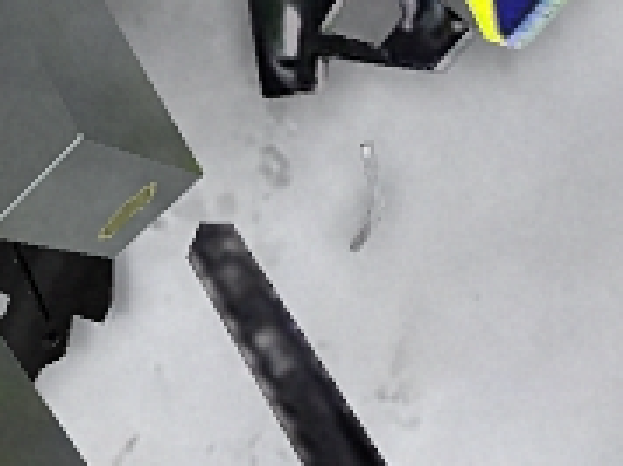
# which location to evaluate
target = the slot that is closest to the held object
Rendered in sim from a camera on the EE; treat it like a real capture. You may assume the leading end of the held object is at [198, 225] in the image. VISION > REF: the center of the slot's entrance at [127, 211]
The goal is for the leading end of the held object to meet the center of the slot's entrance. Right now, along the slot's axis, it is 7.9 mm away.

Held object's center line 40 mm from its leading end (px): [314, 415]
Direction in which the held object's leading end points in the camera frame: [-0.52, -0.81, 0.28]
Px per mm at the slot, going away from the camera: 3.0
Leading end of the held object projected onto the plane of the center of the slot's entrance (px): [178, 189]
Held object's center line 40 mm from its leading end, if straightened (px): [307, 418]
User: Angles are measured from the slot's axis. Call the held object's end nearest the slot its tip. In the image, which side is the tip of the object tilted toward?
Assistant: Left
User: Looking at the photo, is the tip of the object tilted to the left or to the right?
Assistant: To the left.
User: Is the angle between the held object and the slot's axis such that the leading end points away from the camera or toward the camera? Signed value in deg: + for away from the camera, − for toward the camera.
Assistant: -1
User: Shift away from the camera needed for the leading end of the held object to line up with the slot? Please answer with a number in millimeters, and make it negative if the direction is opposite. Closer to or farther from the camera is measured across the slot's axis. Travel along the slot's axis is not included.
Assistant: -1.3
